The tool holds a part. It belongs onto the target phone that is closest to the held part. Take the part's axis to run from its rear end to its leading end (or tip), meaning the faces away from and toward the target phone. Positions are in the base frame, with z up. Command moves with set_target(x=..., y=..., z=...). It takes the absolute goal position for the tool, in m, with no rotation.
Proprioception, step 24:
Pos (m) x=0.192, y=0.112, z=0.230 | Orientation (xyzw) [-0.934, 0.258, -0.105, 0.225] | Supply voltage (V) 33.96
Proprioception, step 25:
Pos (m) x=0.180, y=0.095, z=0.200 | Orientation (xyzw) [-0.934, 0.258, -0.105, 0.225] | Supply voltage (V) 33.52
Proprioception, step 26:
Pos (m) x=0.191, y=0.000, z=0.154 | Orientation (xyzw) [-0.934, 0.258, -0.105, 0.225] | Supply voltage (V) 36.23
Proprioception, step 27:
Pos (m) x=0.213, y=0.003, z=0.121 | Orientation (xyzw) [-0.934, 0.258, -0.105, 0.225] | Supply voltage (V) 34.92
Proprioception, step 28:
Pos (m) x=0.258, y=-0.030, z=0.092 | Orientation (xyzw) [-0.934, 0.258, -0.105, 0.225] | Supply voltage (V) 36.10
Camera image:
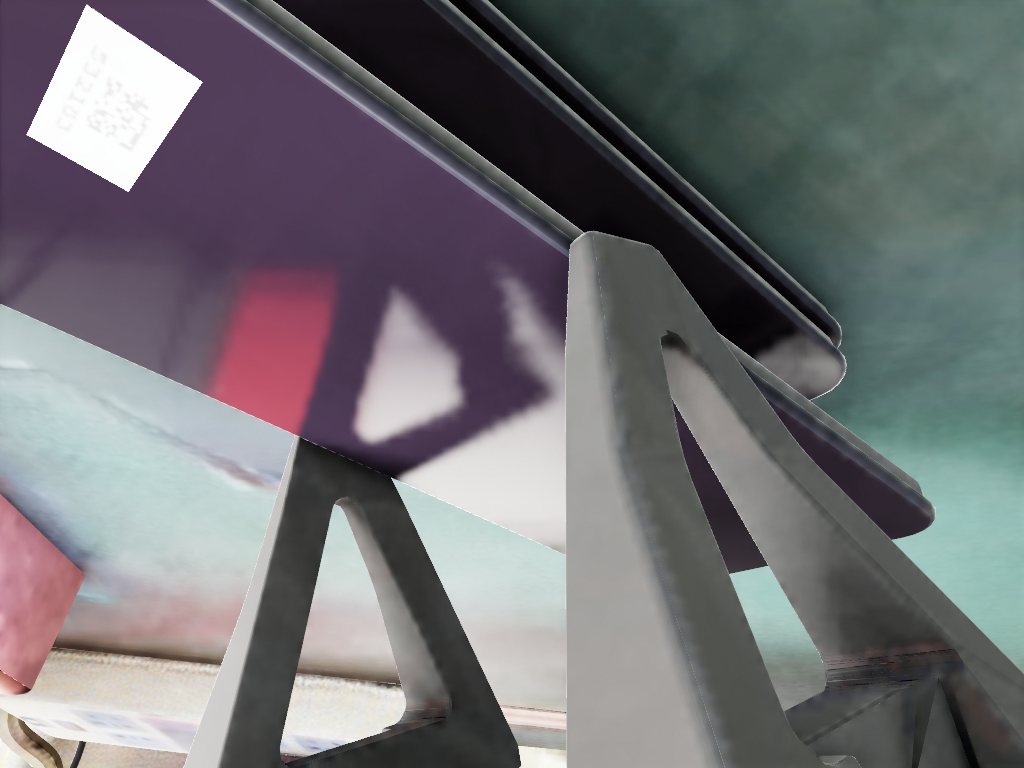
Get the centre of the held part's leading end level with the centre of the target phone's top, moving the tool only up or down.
set_target(x=0.258, y=-0.030, z=0.063)
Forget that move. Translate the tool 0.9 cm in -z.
set_target(x=0.258, y=-0.030, z=0.083)
